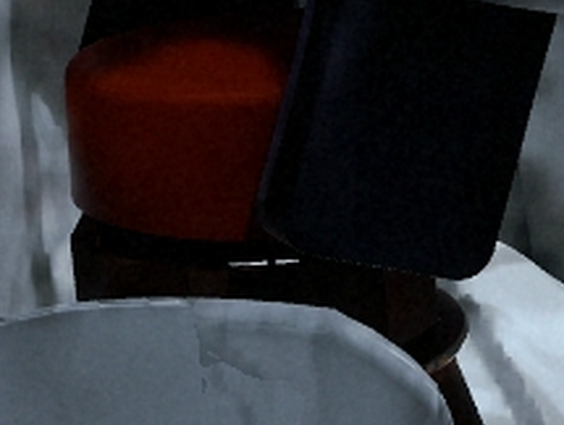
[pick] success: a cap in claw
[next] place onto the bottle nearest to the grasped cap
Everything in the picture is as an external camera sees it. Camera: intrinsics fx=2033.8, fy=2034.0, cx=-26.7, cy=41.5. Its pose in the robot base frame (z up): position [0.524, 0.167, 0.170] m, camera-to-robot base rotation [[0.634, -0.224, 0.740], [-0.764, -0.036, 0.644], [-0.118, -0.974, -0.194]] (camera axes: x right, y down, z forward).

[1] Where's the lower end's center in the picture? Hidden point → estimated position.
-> (280, 180)
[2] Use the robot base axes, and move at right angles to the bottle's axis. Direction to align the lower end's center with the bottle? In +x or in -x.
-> -x
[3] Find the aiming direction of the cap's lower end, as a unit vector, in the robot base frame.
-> [-0.03, 0.02, -1.00]
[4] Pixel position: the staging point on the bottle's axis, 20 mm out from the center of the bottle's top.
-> (231, 26)
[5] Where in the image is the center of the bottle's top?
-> (249, 213)
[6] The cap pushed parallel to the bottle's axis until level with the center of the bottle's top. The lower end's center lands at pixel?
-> (282, 206)
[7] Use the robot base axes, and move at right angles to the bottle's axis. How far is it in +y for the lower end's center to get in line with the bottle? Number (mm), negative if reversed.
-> 2.1
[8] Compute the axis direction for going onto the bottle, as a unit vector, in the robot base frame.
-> [0.00, 0.00, -1.00]
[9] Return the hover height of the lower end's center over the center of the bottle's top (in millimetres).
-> 2.8
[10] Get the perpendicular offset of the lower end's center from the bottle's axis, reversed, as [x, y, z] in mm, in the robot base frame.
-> [-3.1, 2.1, 0.0]
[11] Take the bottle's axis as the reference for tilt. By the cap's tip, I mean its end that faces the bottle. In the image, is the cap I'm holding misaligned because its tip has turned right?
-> No
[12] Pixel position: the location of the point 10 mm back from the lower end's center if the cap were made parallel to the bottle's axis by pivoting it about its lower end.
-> (271, 88)
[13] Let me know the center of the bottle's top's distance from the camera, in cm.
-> 21.5 cm
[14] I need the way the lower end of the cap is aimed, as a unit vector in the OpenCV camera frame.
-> [0.08, 0.98, 0.18]
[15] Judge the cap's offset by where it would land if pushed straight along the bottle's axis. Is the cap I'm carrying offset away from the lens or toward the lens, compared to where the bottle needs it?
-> It's offset away from the lens.
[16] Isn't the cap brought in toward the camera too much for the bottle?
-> No
